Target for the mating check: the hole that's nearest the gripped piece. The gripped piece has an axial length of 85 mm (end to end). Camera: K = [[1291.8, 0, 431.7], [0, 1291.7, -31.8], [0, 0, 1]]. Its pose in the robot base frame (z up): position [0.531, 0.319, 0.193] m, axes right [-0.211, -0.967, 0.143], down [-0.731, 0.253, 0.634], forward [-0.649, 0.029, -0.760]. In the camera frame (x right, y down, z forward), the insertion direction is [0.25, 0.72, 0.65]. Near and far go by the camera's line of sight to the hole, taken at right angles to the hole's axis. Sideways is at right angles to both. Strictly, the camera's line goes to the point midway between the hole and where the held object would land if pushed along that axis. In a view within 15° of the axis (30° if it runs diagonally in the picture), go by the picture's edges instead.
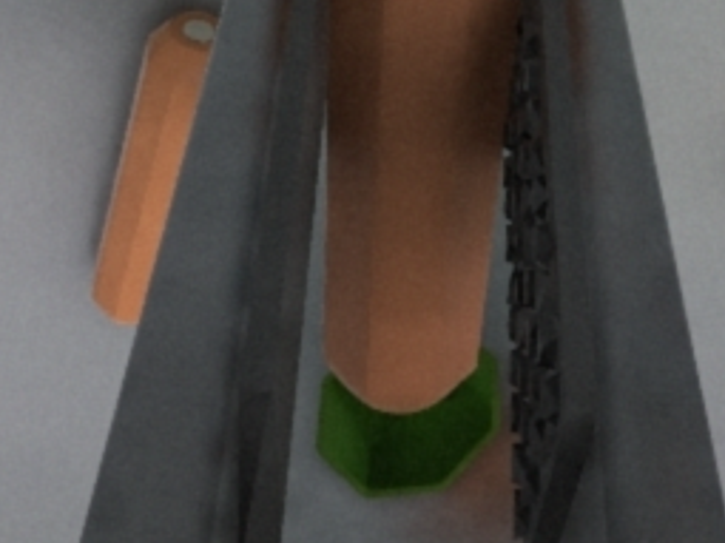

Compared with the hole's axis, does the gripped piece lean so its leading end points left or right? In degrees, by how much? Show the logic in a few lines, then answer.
Leading end at (398, 374)
50 mm back along its center line: (422, 31)
If it were straight, that would be at (252, 89)
The difference has a component of 178.7 px right
At about 10.84 px/mm, that's 178.7 / 10.84 = 16.5 mm
Its rear end leans asin(16.5 / 50) = 19° that way, so its leading end points left
Answer: left, 19°
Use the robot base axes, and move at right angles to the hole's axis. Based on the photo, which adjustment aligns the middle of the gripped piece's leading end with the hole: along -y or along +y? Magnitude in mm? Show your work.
Move right ≈ -0.7 mm, along [0.04, -0.96, -0.29]
Move to the far side ≈ -1.4 mm, along [-0.01, 0.29, -0.96]
y: -0.7 × -0.96 + -1.4 × 0.29 = 0.3 mm
Answer: +y, 0.3 mm
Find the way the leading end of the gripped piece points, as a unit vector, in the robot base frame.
[-0.96, 0.28, 0.08]
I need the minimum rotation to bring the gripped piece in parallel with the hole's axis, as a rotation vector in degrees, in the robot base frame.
[0, -5, 19]
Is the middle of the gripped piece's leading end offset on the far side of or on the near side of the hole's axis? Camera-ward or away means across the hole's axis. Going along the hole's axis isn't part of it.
far side
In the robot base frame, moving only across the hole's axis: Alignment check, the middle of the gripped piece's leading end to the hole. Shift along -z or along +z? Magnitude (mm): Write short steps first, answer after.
Move right ≈ -0.7 mm, along [0.04, -0.96, -0.29]
Move to the far side ≈ -1.4 mm, along [-0.01, 0.29, -0.96]
z: -0.7 × -0.29 + -1.4 × -0.96 = 1.5 mm
Answer: +z, 1.5 mm
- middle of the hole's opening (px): (407, 404)
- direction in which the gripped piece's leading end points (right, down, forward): [-0.06, 0.82, 0.57]
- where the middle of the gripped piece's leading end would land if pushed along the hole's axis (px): (407, 392)
